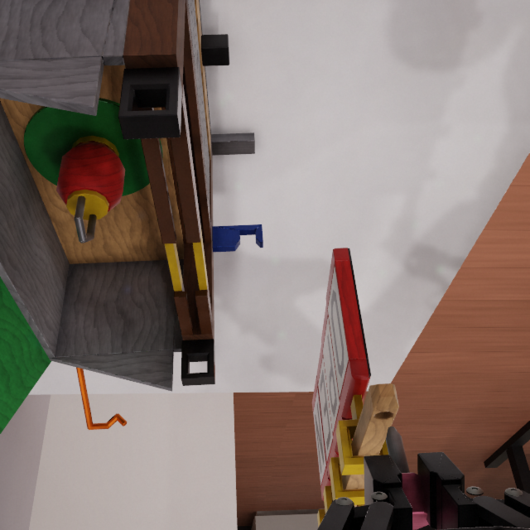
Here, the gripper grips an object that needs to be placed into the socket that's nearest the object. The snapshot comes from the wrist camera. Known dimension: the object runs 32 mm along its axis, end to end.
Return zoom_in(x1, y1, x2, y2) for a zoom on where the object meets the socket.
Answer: zoom_in(310, 360, 480, 530)
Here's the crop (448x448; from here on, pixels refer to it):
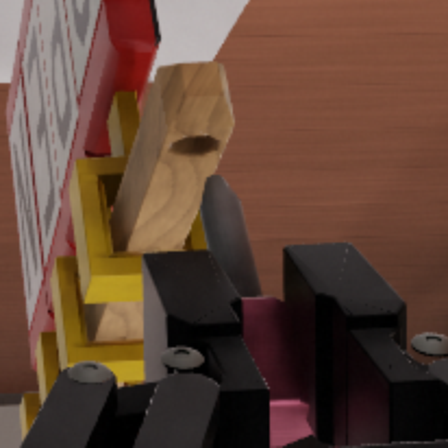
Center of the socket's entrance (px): (194,145)
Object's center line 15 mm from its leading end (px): (238,287)
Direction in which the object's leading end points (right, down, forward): [-0.06, -0.71, 0.70]
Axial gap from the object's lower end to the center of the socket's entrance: 7 mm
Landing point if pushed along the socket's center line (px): (204,128)
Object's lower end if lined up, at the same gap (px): (202,194)
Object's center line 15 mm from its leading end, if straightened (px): (235,295)
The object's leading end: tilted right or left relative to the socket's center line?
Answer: Left
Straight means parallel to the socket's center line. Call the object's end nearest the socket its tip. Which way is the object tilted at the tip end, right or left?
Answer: Left
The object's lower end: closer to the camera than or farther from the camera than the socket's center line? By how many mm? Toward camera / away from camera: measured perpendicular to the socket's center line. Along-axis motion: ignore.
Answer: 5 mm closer
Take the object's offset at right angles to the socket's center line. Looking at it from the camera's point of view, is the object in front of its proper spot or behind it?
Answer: front
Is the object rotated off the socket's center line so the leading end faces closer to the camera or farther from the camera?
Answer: Farther
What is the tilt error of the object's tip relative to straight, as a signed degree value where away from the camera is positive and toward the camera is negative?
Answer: +8.5°
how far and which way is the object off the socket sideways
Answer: 2 mm right
